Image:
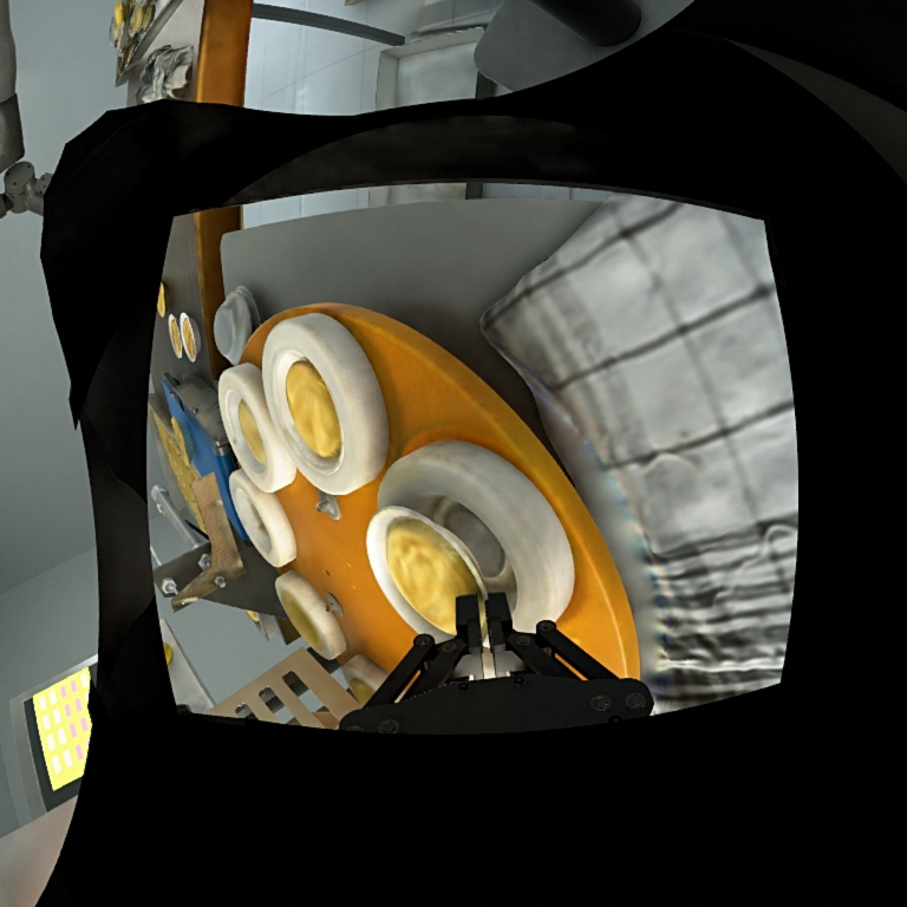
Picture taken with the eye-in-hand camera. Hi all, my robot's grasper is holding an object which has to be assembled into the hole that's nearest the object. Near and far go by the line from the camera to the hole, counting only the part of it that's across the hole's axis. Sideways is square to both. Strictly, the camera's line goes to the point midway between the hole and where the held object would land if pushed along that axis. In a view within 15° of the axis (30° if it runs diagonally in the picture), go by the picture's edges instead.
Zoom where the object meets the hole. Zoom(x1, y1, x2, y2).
zoom(350, 400, 610, 660)
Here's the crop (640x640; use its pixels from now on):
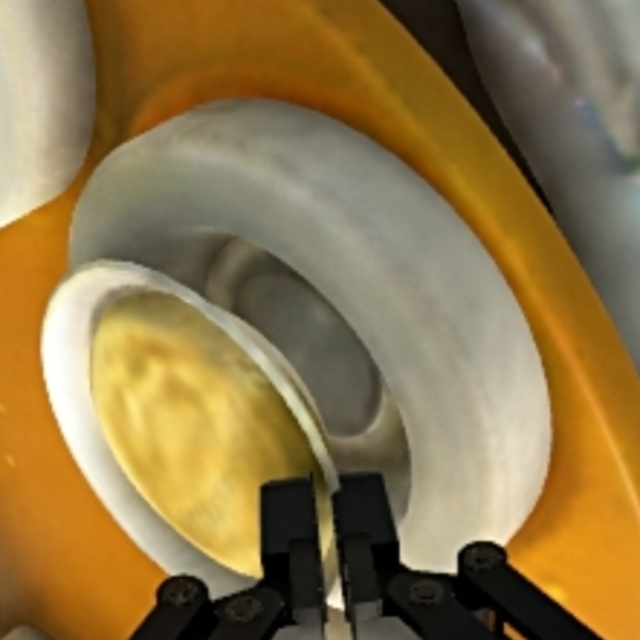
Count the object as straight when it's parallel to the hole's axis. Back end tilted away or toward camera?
toward
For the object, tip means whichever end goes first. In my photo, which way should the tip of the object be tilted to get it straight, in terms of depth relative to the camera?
Toward the camera
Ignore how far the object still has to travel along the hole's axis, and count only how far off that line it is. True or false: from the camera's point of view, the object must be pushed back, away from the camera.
False
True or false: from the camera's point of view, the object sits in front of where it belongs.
False
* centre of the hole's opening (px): (253, 401)
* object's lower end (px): (232, 413)
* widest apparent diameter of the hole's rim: 382 px
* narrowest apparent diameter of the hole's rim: 209 px
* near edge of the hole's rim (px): (350, 327)
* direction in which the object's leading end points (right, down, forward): [0.65, -0.34, 0.68]
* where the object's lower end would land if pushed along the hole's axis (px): (241, 407)
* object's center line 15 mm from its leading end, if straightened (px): (175, 456)
